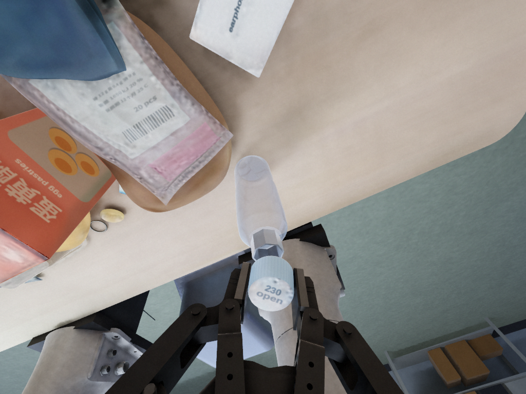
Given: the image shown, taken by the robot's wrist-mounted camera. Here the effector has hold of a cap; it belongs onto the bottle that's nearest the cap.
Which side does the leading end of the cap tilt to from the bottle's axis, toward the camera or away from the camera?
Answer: Away
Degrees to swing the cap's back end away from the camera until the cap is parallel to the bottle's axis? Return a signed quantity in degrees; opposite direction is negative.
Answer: 14
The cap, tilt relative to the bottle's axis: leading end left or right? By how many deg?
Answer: Right, 9°
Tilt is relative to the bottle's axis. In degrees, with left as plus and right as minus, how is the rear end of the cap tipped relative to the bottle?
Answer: +9°
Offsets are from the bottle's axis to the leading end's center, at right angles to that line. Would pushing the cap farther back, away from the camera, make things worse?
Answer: No
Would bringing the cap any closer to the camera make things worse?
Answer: Yes
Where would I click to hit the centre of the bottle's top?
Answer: (268,254)
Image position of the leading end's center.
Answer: (271,273)
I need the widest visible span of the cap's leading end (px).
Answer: 43 px
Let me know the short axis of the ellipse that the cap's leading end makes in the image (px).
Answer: 34 px
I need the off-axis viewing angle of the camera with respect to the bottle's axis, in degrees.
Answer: 49°
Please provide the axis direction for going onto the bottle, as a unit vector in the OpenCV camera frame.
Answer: [-0.13, -0.55, 0.82]
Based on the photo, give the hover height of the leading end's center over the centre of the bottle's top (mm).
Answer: 21.9 mm
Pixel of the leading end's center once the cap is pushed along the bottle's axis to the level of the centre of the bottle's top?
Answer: (267,252)
